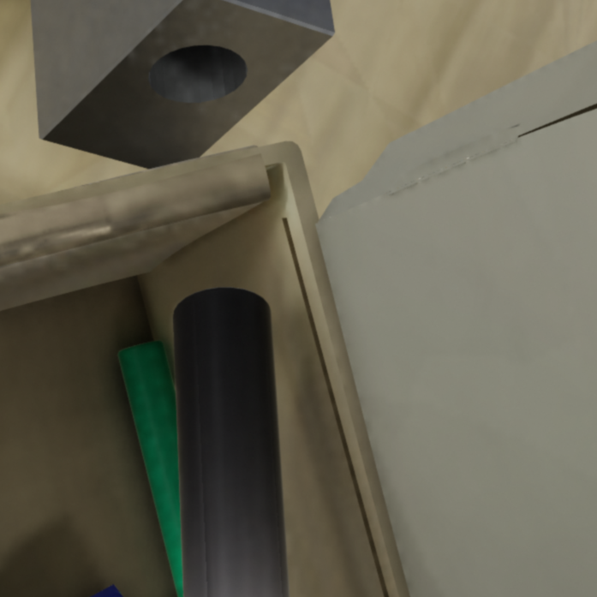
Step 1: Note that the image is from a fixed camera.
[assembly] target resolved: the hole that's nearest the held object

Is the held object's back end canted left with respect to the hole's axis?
yes
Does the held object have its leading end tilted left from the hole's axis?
no
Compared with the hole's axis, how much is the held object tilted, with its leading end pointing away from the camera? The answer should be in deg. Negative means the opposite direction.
+1
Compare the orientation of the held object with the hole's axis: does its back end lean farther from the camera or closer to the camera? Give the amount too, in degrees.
closer, 1°
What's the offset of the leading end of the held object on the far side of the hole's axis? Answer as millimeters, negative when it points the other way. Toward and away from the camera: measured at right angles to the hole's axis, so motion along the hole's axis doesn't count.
-3.9
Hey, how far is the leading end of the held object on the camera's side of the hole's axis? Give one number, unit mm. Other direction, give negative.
+3.9
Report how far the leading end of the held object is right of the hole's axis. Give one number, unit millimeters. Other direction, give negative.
-0.4
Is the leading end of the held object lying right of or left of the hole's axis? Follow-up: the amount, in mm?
left, 0.4 mm
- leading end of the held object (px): (221, 310)
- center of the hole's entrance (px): (198, 74)
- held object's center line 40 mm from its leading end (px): (234, 554)
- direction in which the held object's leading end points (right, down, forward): [-0.06, -0.80, 0.60]
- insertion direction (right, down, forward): [-0.11, -0.81, 0.57]
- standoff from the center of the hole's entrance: 46.8 mm
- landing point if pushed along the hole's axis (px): (194, 61)
